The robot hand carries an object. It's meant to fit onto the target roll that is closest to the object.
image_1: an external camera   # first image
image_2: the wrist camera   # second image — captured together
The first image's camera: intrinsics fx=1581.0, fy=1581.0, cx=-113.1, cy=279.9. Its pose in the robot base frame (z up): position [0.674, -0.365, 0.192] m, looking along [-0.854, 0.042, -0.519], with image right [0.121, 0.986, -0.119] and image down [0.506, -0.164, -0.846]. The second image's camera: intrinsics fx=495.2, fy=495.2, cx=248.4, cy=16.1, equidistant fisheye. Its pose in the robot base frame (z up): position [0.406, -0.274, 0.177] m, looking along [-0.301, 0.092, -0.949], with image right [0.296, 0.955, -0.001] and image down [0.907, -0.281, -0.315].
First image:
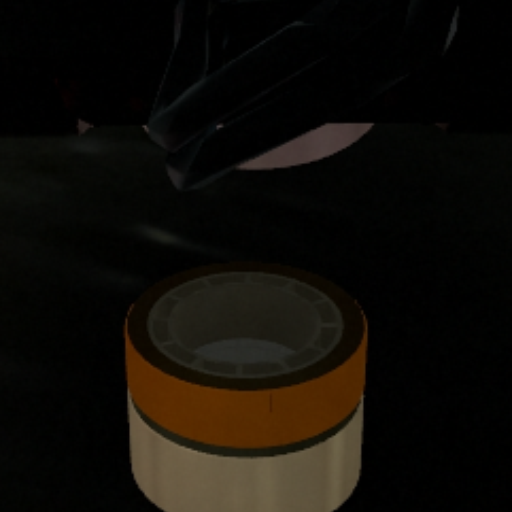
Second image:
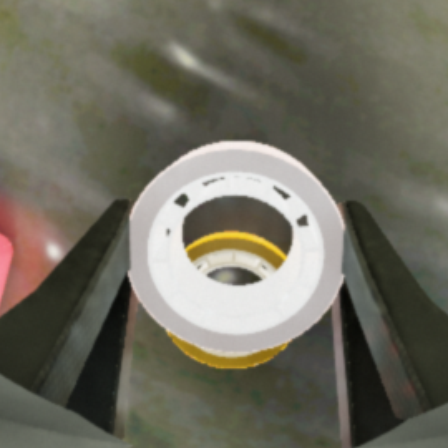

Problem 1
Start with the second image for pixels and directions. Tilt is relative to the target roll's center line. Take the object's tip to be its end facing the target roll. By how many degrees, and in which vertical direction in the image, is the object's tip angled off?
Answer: 8.2° up
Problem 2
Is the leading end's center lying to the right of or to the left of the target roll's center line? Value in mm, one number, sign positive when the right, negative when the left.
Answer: 2.6
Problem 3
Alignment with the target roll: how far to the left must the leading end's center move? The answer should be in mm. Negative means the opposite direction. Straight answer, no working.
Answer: 2.6
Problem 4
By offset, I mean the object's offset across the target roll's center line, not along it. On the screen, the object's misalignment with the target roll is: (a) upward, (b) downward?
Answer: (a) upward
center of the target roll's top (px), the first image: [244, 322]
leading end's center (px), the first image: [257, 98]
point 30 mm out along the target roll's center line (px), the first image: [243, 175]
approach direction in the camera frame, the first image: [0.12, 0.85, 0.52]
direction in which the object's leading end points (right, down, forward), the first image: [0.14, 0.76, 0.63]
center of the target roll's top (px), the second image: [231, 305]
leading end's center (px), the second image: [237, 234]
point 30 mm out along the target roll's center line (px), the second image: [226, 336]
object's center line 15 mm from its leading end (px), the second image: [235, 253]
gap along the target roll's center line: 32.0 mm
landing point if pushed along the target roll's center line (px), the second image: [240, 221]
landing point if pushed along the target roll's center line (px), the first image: [256, 248]
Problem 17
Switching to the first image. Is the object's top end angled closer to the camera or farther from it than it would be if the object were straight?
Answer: It's angled closer to the camera.
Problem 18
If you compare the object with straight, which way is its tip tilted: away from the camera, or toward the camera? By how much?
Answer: Away from the camera, 8.2 degrees
